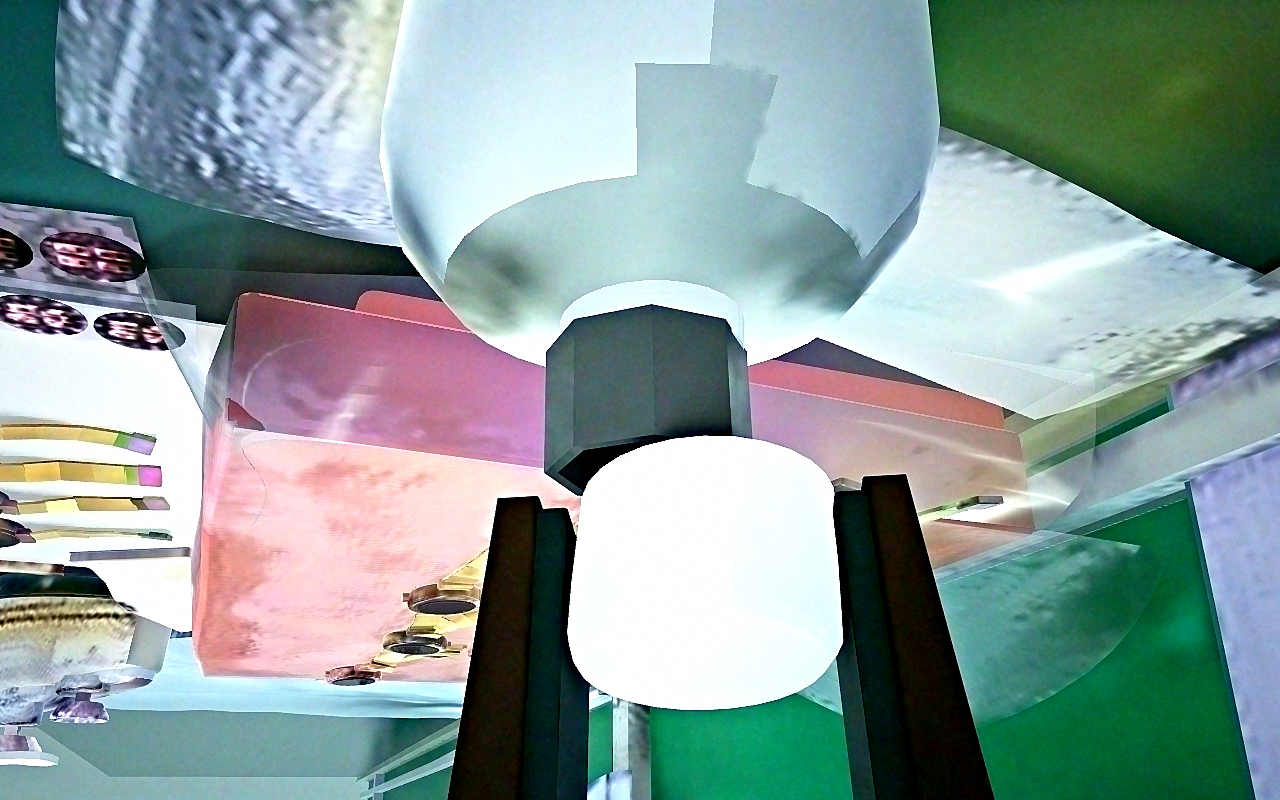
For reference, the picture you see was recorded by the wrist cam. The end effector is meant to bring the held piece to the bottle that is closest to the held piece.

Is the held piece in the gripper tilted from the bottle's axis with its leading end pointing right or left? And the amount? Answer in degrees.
right, 1 degree
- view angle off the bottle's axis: 71 degrees
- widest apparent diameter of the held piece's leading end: 254 px
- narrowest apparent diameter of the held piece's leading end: 129 px
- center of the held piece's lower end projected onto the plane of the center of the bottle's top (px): x=705, y=471
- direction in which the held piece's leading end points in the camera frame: [0.00, -0.81, 0.59]
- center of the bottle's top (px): x=650, y=471

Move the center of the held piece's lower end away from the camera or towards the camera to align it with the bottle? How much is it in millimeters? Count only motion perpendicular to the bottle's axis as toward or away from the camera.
towards, 0.5 mm

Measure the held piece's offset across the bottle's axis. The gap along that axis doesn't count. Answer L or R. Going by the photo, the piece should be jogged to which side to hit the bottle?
L

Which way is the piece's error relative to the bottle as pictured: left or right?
Right
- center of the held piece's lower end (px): x=707, y=506
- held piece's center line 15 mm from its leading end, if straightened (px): x=713, y=643

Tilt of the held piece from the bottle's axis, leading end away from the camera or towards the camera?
away
